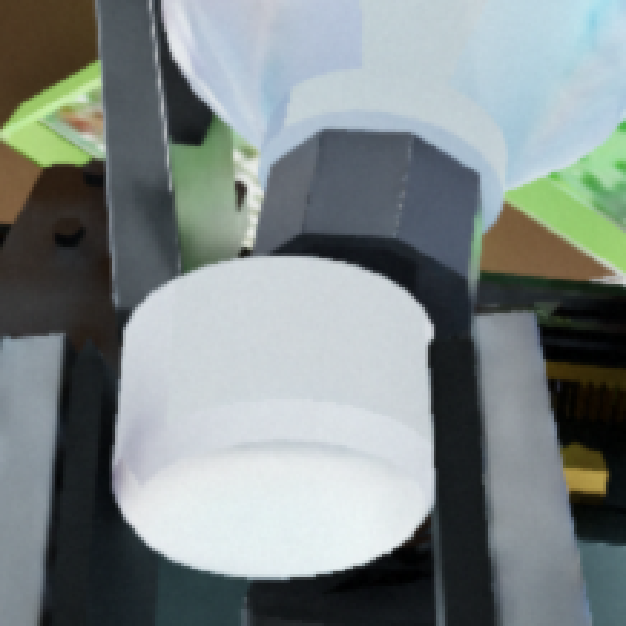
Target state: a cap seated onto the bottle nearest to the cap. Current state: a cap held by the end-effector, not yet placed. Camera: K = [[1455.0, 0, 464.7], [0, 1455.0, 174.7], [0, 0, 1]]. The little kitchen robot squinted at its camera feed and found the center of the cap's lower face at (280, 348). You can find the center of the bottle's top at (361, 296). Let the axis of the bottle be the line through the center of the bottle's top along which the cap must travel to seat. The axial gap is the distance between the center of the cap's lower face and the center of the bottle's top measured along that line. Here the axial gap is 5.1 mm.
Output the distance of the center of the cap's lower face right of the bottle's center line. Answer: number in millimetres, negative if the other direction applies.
-5.0
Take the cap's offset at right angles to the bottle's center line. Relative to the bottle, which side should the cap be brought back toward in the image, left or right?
Right
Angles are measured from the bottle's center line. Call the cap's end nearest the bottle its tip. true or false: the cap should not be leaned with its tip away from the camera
true
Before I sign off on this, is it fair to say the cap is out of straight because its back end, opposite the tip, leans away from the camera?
No
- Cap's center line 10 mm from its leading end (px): (280, 474)
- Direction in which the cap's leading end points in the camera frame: [-0.08, -0.76, 0.64]
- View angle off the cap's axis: 56°
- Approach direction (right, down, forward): [0.10, -0.80, 0.59]
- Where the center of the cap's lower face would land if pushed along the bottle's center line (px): (293, 288)
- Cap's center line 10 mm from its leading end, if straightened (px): (254, 478)
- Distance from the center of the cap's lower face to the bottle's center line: 5.0 mm
